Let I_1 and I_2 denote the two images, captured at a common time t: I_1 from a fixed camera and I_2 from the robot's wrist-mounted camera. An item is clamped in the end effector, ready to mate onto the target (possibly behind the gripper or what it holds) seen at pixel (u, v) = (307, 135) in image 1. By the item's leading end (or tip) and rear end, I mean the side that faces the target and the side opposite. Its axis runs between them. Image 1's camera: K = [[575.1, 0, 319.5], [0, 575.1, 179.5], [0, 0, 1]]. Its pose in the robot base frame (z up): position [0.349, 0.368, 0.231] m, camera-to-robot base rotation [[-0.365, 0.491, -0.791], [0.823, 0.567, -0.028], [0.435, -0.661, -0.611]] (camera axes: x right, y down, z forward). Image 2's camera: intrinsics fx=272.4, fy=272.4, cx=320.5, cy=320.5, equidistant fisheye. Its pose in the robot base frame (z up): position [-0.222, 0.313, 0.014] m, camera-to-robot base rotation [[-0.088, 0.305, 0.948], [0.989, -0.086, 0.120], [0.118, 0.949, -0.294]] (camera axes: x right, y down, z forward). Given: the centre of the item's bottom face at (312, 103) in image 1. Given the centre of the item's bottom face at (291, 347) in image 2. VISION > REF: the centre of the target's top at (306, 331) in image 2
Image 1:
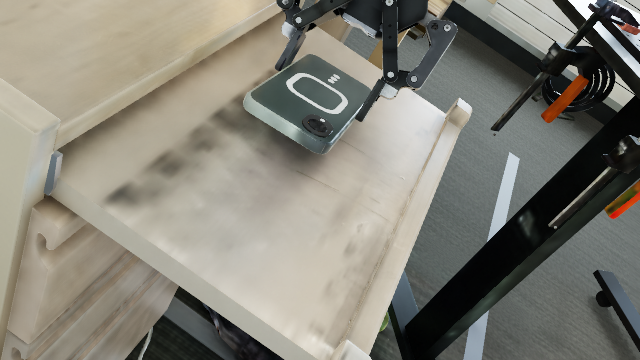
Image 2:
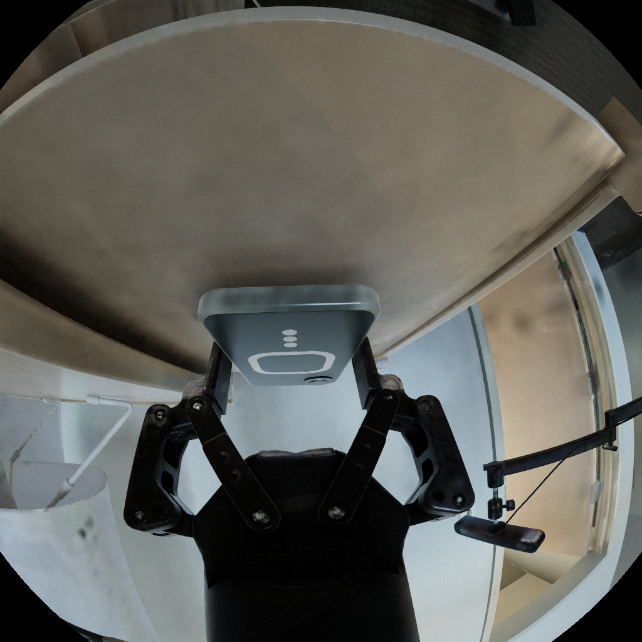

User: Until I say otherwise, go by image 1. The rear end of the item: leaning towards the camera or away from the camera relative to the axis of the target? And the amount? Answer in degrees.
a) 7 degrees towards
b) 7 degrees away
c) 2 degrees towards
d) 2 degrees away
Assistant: b
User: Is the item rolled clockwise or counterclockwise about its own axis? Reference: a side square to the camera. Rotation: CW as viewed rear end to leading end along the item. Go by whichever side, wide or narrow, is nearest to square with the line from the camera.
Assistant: Clockwise
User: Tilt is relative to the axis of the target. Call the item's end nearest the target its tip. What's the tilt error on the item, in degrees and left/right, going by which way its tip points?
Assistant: 3° right
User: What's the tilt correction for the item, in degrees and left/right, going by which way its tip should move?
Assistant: 3° left
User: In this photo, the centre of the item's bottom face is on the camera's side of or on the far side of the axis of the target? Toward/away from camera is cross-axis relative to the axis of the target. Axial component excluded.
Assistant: Far side
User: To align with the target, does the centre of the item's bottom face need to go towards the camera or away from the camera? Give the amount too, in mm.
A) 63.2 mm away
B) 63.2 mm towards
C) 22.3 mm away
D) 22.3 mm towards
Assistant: D
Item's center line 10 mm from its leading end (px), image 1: (317, 93)
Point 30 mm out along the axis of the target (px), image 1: (323, 107)
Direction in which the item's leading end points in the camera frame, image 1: [-0.42, 0.74, 0.52]
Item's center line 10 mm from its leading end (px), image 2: (291, 362)
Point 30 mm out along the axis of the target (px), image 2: (311, 373)
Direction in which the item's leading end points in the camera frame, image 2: [-0.07, -0.91, 0.41]
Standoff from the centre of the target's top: 15.1 mm
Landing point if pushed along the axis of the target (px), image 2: (289, 323)
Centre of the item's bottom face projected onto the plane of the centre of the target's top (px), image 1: (305, 116)
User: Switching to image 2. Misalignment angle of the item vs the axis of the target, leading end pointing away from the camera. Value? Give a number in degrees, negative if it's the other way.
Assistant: 7
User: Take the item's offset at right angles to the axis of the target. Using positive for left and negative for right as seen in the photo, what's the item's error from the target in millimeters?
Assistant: +11.2 mm
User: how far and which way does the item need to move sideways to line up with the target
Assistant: 11.2 mm right
